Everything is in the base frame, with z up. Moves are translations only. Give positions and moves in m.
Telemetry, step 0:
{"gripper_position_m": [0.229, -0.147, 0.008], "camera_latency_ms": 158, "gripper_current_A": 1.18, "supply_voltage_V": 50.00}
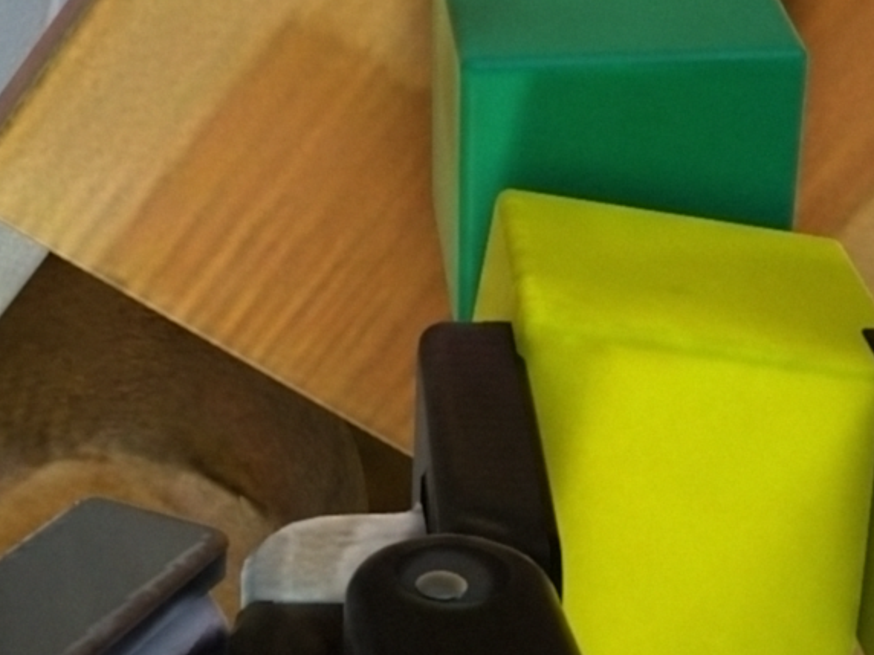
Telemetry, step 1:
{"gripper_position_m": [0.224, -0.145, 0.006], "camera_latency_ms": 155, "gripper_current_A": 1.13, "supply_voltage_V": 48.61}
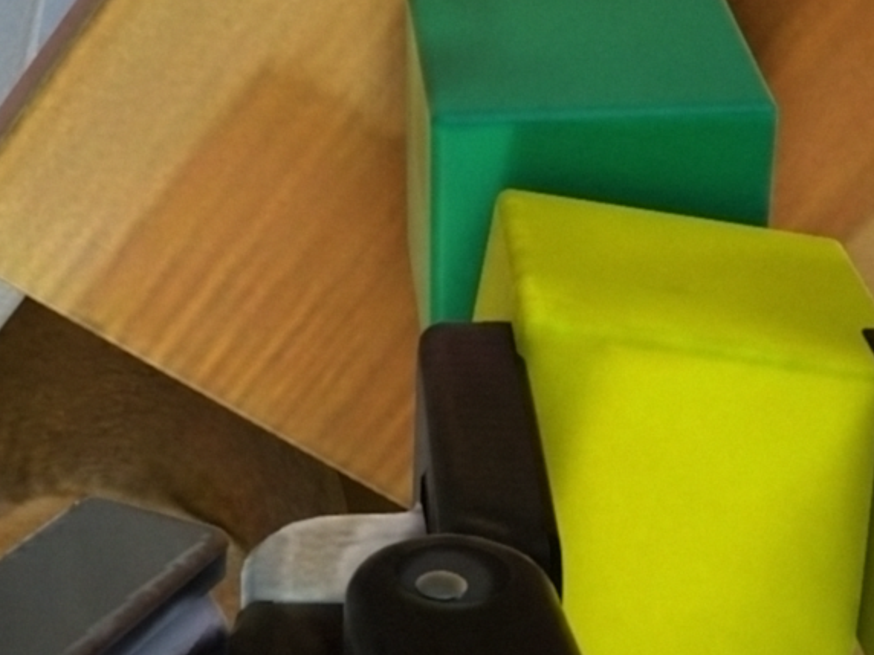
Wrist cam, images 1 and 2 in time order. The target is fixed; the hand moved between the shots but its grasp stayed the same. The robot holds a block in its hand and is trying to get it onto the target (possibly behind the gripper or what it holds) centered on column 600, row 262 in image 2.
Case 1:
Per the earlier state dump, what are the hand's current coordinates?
[0.224, -0.145, 0.006]
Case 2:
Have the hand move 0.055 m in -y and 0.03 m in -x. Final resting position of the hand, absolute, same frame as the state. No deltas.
[0.194, -0.200, 0.006]
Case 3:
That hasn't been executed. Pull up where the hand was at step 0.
[0.229, -0.147, 0.008]
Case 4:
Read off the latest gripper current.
1.13 A
